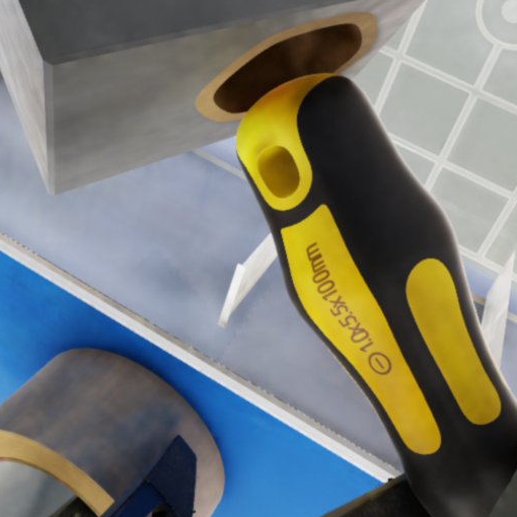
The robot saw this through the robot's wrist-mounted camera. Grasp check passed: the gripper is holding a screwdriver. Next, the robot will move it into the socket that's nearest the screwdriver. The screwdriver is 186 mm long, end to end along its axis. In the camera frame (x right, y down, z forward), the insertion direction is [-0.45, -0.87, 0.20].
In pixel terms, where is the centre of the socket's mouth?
(290, 71)

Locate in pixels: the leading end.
(284, 89)

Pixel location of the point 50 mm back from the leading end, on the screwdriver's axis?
(427, 370)

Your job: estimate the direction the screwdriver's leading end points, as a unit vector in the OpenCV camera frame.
[-0.45, -0.87, 0.19]

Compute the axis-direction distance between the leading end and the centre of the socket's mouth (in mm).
1 mm

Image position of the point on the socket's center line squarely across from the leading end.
(292, 75)

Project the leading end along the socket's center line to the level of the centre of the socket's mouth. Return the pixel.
(282, 85)

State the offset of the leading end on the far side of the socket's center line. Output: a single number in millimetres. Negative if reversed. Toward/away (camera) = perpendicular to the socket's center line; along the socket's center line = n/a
+5

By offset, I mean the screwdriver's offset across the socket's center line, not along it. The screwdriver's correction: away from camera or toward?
Toward the camera.

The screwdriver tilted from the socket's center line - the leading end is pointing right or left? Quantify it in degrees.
0 degrees

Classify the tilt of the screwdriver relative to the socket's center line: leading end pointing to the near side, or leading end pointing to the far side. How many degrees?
0 degrees

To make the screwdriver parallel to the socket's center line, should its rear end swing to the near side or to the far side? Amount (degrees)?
0 degrees

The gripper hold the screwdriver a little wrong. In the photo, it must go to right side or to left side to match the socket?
Right side

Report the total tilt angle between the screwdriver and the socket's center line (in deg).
0 degrees
